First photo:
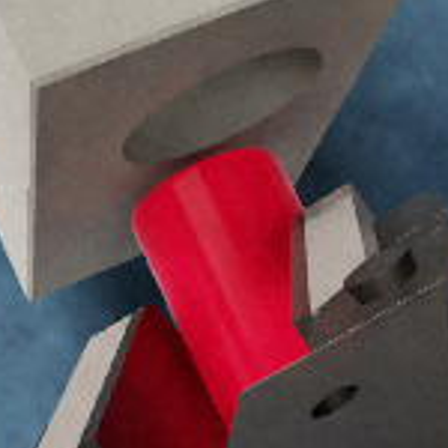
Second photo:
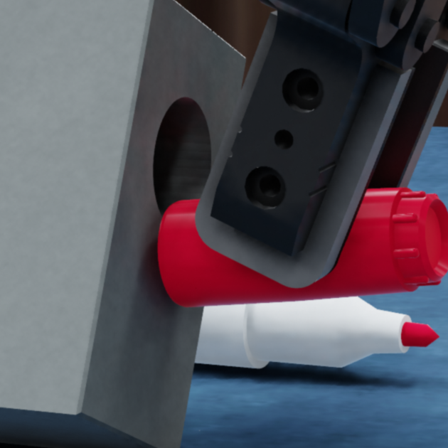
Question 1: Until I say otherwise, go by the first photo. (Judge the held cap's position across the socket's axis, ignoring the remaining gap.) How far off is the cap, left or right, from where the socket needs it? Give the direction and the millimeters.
5.6 mm left
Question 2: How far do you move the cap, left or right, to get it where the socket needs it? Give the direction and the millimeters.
5.6 mm right
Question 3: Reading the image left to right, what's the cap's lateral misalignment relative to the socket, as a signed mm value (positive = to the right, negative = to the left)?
-5.6 mm
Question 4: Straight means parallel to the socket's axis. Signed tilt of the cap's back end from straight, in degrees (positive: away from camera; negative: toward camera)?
-7°
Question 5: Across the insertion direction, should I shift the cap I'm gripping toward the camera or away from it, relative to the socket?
I should shift it toward the camera.
